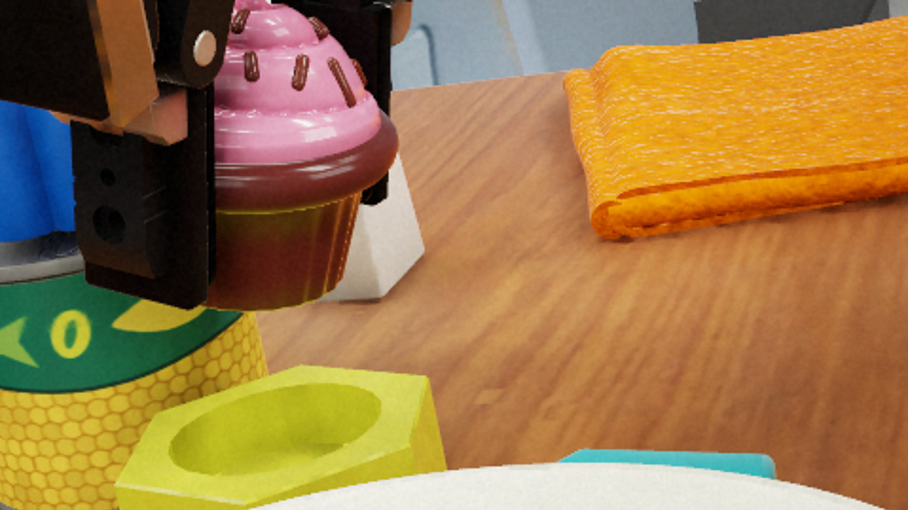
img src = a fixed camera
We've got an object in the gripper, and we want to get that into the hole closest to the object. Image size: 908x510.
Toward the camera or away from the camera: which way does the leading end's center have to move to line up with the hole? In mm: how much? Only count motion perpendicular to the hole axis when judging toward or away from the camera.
1 mm away

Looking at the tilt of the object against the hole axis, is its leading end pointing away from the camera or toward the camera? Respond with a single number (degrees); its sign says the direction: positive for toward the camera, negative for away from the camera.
-6

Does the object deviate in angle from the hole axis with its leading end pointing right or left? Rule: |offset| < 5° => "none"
left

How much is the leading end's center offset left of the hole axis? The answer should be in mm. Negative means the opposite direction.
-2

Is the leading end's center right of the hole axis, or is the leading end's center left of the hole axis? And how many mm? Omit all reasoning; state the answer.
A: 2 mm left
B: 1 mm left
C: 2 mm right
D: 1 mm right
C

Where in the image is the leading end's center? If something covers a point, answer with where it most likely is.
(251, 276)

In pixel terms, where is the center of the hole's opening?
(275, 427)

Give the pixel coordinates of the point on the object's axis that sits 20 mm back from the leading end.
(250, 172)

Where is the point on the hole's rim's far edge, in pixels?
(267, 390)

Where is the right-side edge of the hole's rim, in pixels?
(381, 402)

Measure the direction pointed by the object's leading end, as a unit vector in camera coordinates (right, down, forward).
[-0.03, 0.92, 0.38]

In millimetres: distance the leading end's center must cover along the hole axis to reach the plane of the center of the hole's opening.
30 mm

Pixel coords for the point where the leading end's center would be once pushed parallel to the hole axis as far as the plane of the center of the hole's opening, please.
(285, 427)

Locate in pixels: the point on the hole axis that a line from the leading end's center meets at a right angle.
(240, 277)
